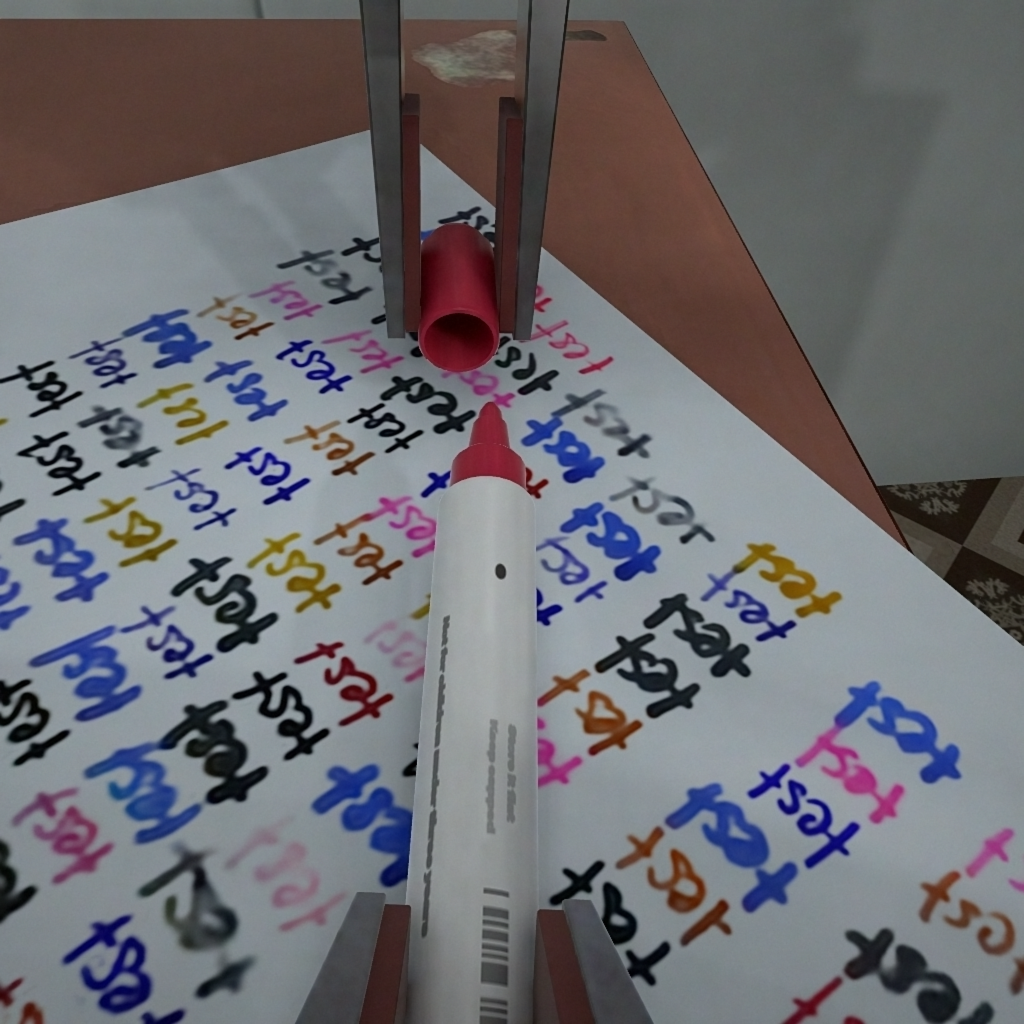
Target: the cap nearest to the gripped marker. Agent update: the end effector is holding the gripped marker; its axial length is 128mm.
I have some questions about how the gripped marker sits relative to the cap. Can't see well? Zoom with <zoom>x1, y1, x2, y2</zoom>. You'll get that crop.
<zoom>360, 230, 650, 520</zoom>
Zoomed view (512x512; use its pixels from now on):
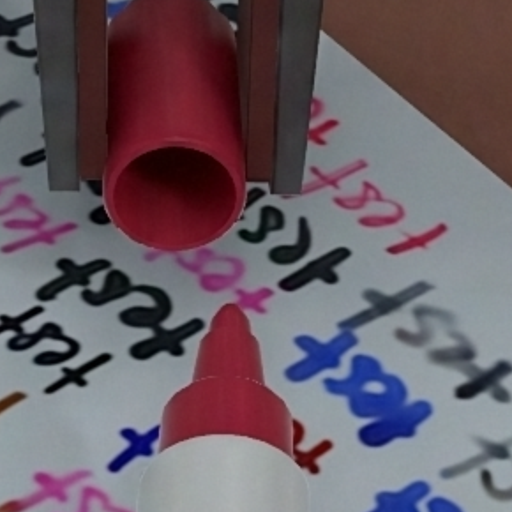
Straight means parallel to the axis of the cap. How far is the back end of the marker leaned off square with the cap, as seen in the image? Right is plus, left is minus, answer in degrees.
-3.8°
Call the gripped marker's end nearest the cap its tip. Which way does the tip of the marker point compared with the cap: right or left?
Right
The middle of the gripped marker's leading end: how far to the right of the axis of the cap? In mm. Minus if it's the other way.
6
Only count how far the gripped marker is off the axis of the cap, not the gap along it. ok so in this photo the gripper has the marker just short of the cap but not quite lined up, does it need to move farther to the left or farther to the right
farther to the left
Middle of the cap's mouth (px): (174,197)
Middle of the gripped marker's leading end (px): (231,305)
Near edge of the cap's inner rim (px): (171,146)
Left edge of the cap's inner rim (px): (113,200)
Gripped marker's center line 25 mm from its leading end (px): (224,477)
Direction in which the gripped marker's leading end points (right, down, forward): [0.01, -0.74, 0.67]
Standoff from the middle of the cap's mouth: 19 mm
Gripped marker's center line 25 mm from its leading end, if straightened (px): (242,476)
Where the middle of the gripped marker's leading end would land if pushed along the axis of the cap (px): (224,194)
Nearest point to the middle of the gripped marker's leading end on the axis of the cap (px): (178,309)
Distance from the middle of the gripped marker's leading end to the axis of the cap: 6 mm
